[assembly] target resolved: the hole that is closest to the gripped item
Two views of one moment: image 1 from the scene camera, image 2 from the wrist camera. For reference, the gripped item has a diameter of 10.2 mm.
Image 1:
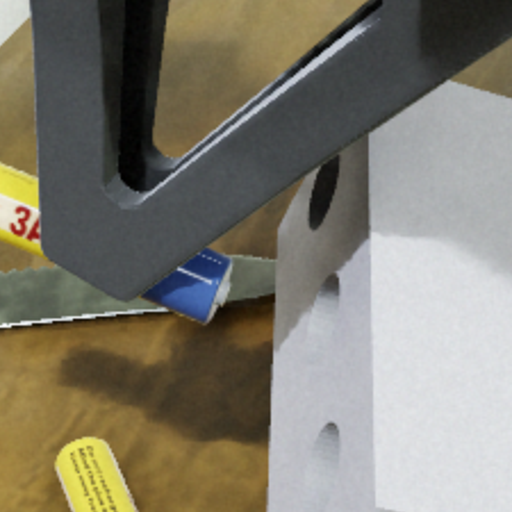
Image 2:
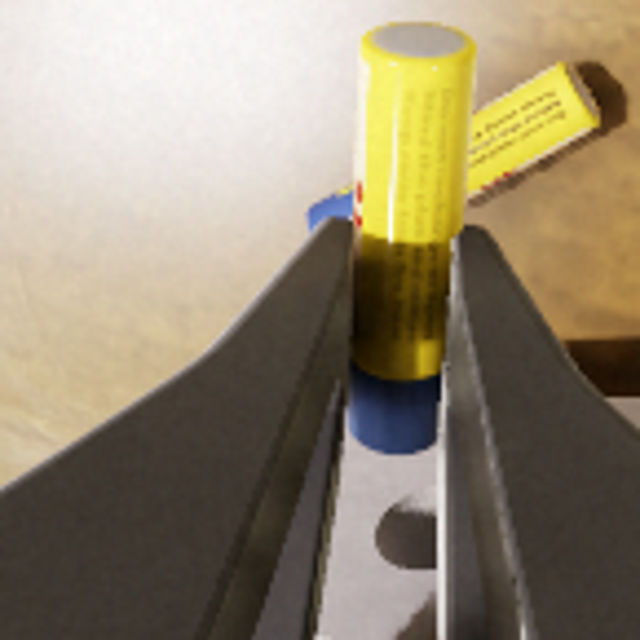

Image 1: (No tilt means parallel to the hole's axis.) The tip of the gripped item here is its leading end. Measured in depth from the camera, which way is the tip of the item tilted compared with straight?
Toward the camera
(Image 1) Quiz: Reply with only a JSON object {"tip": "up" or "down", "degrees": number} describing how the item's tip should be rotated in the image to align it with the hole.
{"tip": "up", "degrees": 8}
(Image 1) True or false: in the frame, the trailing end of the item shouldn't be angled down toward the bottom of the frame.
False
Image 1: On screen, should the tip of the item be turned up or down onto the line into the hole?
up
